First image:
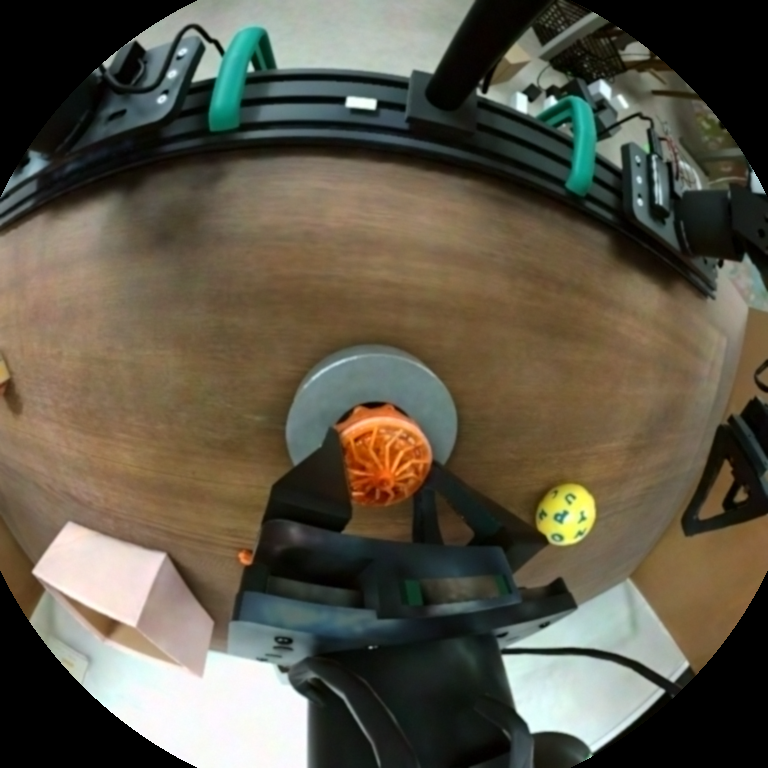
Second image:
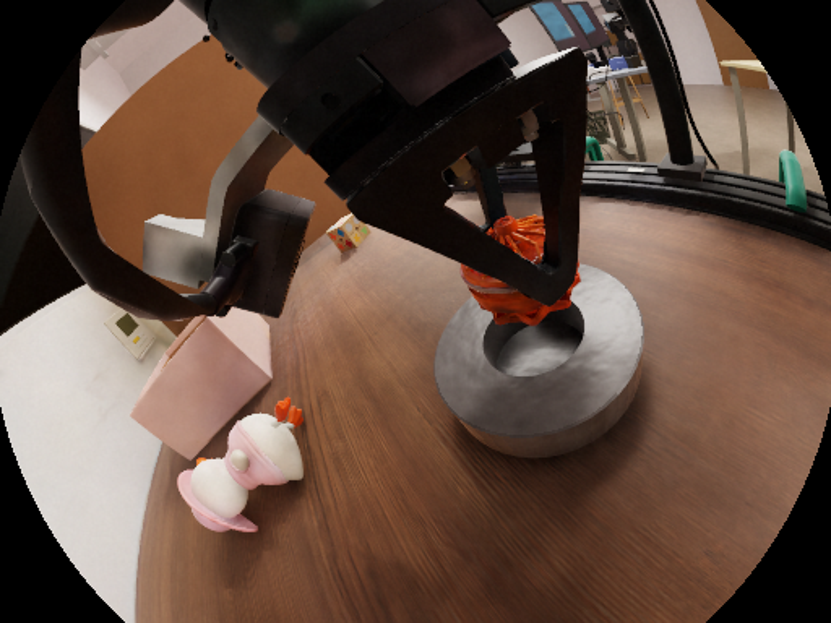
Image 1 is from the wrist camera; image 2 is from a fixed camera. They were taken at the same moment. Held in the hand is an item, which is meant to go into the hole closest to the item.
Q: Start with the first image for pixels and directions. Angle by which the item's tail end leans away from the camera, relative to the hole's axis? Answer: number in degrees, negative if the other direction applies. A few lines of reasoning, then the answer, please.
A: If it were straight, the item would be seen about 32° from end-on
It's seen about 31° from end-on
Its tail end leans 32 - 31 = 1° nearer to the camera, so its leading end points further from the camera
So: -1
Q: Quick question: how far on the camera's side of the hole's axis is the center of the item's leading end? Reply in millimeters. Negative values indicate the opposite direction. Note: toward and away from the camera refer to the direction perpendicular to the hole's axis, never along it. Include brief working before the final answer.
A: The first image: leading end at (374, 443), hole at (374, 440)
The second image: leading end at (529, 288), hole at (532, 330)
Let g be the gap along the axis, d the offset away from the first image's camera, and s the offset to the right in the first image
s ≈ -0.1 mm
In the first image it looks 2.1 mm out along the axis: 0.52 g + 0.85 d = 2.1
In the second image it looks 18.6 mm out along the axis: 0.7 g - 0.55 d - 0.46 s = 18.6
Solving: g = 19.2 mm, d = -9.3 mm
So: 9.3
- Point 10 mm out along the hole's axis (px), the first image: (376, 448)
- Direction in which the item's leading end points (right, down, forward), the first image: [-0.15, -0.32, 0.94]
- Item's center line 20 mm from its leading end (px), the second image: (516, 253)
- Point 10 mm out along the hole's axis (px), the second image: (526, 316)
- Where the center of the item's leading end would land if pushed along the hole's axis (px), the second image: (539, 316)
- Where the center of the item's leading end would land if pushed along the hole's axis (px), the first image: (371, 427)
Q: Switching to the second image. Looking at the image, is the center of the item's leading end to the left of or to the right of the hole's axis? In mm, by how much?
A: 5.8 mm right
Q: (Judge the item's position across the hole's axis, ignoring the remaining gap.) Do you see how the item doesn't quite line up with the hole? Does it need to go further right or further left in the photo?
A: It needs to go further left.
